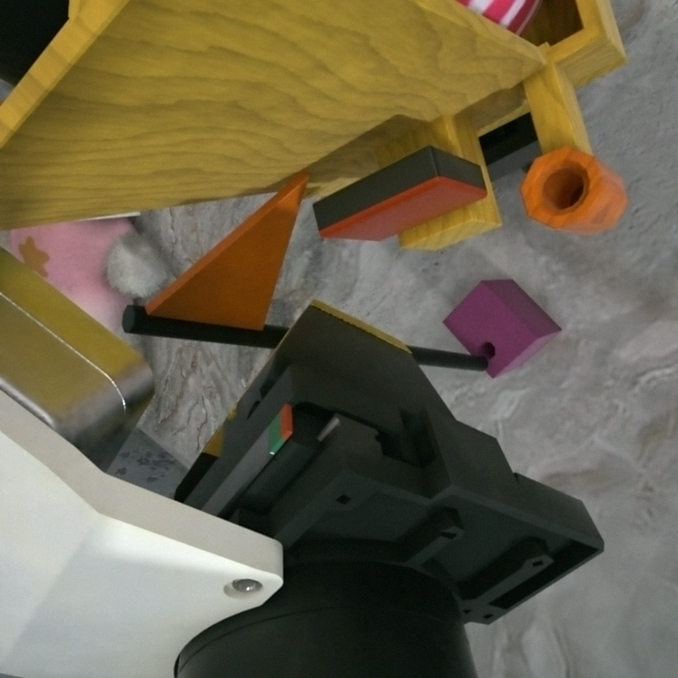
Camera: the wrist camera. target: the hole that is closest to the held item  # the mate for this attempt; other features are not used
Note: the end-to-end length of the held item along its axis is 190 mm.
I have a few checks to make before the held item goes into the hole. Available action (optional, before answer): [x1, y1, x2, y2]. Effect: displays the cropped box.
[440, 320, 540, 420]
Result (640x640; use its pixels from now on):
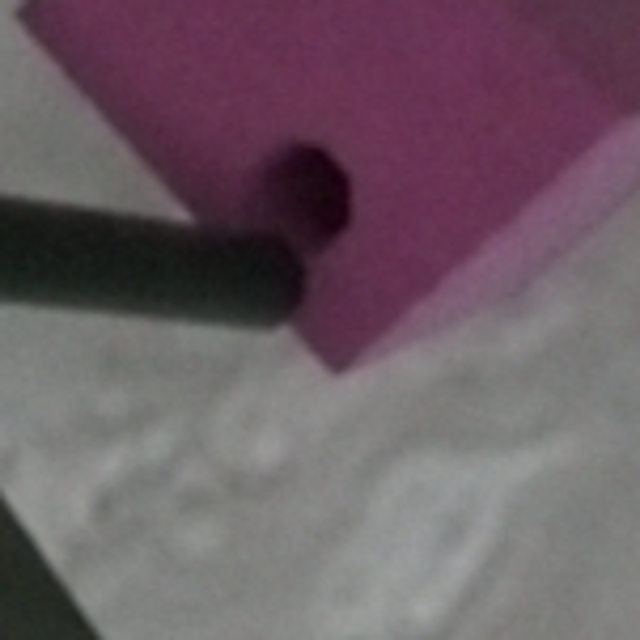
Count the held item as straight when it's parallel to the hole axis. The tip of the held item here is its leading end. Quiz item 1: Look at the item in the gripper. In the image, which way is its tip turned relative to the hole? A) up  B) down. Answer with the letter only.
B
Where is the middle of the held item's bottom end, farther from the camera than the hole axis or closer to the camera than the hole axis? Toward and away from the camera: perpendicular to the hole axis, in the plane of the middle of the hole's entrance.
farther
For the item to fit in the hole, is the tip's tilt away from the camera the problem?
No
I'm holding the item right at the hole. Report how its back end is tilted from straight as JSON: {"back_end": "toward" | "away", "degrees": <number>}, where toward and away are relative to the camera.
{"back_end": "away", "degrees": 4}
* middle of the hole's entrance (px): (296, 198)
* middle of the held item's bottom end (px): (273, 284)
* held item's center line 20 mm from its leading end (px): (142, 267)
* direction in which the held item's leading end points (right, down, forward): [0.70, 0.10, 0.71]
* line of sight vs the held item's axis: 30°
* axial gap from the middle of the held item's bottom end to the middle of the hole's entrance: 0.0010 m
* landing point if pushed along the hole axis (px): (277, 282)
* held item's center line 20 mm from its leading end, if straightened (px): (176, 320)
